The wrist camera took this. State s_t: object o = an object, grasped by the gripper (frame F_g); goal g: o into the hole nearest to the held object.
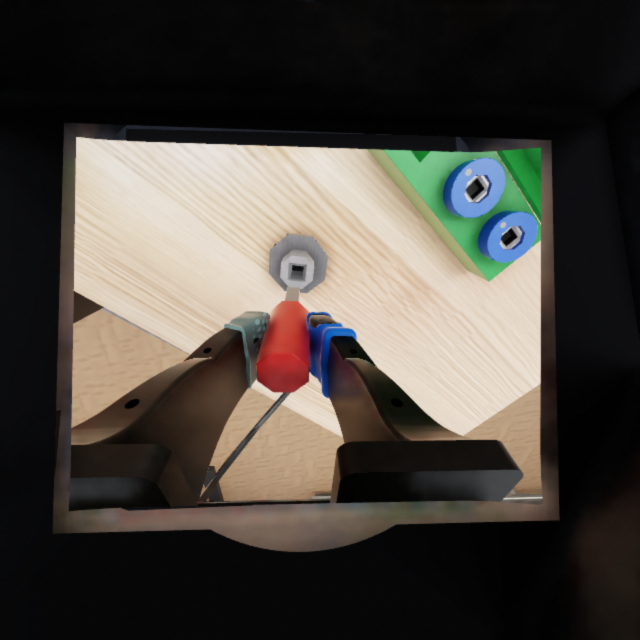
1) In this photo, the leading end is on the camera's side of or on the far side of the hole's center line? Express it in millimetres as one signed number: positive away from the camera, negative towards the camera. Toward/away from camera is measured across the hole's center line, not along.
3.3

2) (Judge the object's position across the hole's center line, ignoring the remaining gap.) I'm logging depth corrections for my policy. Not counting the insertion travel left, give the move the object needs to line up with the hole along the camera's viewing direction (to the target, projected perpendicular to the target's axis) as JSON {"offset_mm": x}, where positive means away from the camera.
{"offset_mm": -3.3}

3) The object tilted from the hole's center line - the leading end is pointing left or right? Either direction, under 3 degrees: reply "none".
none

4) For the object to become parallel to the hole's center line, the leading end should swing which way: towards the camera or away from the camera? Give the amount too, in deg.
away, 1 degree

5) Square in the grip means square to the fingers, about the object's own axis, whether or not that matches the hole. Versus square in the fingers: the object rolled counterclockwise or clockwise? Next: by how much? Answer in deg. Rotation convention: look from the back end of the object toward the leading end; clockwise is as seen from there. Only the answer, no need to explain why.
0 degrees

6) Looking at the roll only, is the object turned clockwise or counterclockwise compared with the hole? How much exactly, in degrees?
counterclockwise, 5 degrees

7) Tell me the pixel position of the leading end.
(293, 291)

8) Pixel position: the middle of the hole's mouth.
(297, 272)

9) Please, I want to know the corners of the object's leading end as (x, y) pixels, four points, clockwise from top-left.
(287, 286), (299, 286), (299, 297), (287, 297)

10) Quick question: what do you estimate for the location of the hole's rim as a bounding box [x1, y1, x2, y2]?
[288, 263, 306, 281]

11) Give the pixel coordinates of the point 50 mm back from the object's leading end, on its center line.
(288, 333)

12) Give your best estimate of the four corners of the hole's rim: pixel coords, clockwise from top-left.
(289, 263), (306, 265), (304, 281), (288, 279)

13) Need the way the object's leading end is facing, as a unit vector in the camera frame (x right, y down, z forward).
[-0.04, -0.48, 0.88]

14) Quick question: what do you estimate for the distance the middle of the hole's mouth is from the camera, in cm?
19.0 cm

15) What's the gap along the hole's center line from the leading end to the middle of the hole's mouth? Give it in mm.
31.0 mm

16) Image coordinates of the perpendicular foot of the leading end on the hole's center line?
(294, 287)

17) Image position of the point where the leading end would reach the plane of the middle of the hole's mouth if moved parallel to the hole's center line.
(296, 276)
